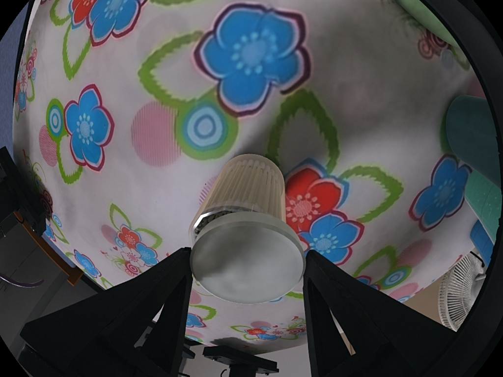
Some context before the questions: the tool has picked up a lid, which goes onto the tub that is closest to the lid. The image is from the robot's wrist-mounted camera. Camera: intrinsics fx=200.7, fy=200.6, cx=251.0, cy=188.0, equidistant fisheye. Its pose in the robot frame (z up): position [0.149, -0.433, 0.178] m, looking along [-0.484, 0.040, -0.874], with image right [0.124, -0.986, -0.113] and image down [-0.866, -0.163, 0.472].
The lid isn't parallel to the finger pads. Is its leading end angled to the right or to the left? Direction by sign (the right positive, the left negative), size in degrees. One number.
-1
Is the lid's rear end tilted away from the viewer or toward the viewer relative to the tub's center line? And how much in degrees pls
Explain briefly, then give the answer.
Leading end at [248, 259]
10 mm back along its center line: [248, 273]
If it were straight, that would be at [245, 274]
The difference has a component of 1.7 px toward the viewer
At about 1.26 px/mm, that's 1.7 / 1.26 = 1.3 mm
Its rear end leans asin(1.3 / 10) = 7° that way, so its leading end points away from the viewer
Answer: toward, 7 degrees
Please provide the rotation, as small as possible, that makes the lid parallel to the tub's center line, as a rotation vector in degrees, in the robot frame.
[-6, -7, 0]
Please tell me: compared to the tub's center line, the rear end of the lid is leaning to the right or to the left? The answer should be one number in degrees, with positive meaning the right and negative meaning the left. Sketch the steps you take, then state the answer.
Leading end at [248, 259]
10 mm back along its center line: [248, 273]
If it were straight, that would be at [245, 274]
The difference has a component of 2.1 px to the right
At about 2.17 px/mm, that's 2.1 / 2.17 = 1.0 mm
Its rear end leans asin(1.0 / 10) = 6° that way, so its leading end points to the left
Answer: 6
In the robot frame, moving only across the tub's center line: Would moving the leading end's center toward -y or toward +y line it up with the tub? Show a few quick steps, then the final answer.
Move to the right ≈ -7.5 mm, along [-0.04, -1.00, 0.00]
Move away from the viewer ≈ 0.7 mm, along [-1.00, 0.04, 0.00]
y: -7.5 × -1.0 + 0.7 × 0.04 = 7.5 mm
Answer: +y
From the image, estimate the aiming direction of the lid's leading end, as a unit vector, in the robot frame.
[-0.13, 0.10, -0.99]
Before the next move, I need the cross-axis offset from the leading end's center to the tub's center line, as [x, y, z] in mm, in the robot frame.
[-0.4, 7.5, 0.0]
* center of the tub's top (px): [235, 247]
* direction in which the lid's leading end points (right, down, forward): [0.00, -0.37, 0.93]
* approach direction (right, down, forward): [0.11, -0.47, 0.87]
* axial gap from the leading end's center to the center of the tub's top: 6.9 mm
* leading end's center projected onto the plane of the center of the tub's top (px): [249, 249]
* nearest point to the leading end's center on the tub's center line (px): [233, 257]
